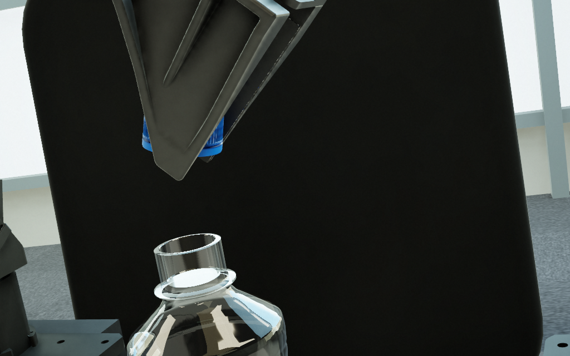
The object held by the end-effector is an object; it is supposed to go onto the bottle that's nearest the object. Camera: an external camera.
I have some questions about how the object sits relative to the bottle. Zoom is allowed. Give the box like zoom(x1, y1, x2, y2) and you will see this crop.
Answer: zoom(100, 60, 320, 280)
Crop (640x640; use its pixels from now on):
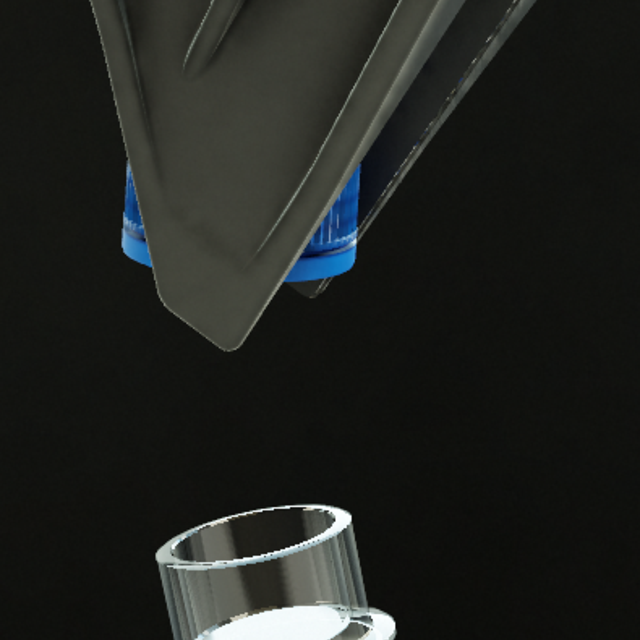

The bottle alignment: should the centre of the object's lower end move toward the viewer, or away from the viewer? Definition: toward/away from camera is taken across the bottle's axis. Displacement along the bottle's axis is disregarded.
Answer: Toward

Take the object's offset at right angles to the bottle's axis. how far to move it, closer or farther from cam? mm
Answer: closer, 16.2 mm

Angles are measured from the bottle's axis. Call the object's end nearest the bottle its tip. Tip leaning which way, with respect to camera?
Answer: Away from the camera.

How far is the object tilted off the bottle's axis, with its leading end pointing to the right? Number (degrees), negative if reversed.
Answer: -14

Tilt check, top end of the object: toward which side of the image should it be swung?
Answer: Left

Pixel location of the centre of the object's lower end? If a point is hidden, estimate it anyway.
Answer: (239, 254)

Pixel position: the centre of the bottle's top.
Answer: (253, 533)

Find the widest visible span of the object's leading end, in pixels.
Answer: 233 px

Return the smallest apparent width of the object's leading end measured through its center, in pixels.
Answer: 51 px

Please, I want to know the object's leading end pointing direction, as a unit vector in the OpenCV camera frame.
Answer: [-0.09, 0.96, 0.25]

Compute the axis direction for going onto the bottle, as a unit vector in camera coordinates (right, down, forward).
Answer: [0.16, 0.96, 0.21]

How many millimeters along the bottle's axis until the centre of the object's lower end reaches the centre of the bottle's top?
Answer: 35.2 mm

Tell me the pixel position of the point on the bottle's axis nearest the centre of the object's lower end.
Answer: (202, 280)

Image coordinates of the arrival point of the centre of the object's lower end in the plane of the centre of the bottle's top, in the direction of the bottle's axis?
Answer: (286, 496)
